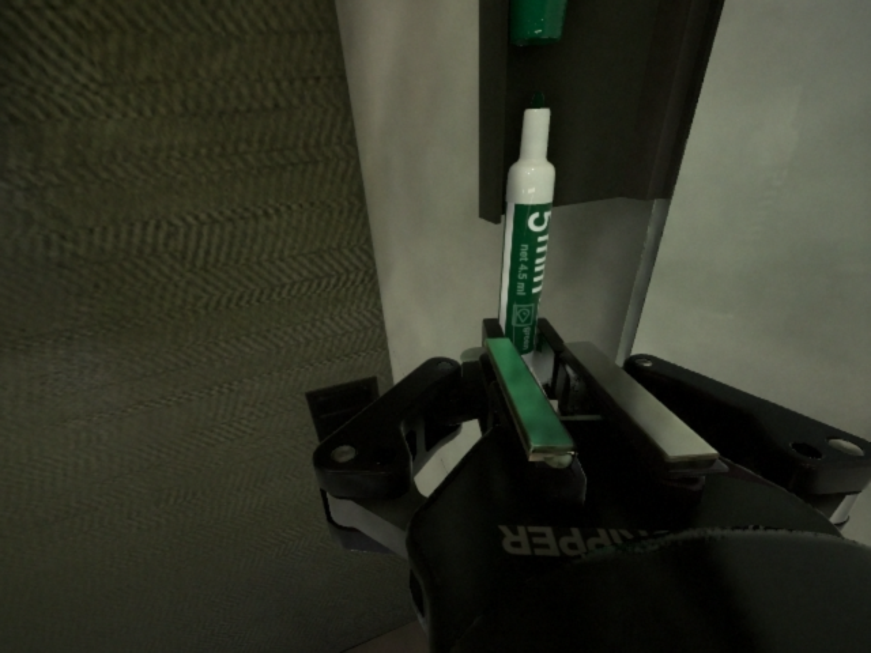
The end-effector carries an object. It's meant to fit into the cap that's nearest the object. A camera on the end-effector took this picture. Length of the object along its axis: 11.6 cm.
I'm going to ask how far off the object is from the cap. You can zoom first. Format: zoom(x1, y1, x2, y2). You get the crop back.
zoom(450, 0, 630, 180)
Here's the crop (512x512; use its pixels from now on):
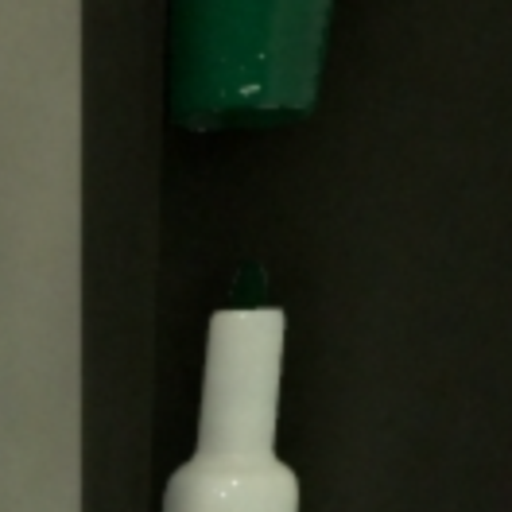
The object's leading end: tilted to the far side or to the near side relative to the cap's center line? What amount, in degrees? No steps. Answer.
far side, 2°
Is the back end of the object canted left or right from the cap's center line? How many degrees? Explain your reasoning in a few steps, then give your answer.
Leading end at (252, 261)
20 mm back along its center line: (234, 448)
If it were straight, that would be at (233, 447)
The difference has a component of 1.6 px right
At about 8.06 px/mm, that's 1.6 / 8.06 = 0.2 mm
Its back end leans asin(0.2 / 20) = 1° that way, so its leading end points left
Answer: right, 1°
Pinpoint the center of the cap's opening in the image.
(240, 118)
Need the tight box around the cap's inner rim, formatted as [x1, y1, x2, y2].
[178, 106, 305, 129]
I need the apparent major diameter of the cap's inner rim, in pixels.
127 px
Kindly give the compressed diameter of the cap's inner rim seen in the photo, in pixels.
21 px
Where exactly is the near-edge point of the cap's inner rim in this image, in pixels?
(241, 107)
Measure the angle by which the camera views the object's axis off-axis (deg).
86°
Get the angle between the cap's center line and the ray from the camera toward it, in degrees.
82°
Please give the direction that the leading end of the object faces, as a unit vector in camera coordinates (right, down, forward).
[-0.03, -0.88, -0.48]
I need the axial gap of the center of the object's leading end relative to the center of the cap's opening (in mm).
13.1 mm
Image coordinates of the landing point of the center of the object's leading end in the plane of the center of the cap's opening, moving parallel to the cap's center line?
(266, 120)
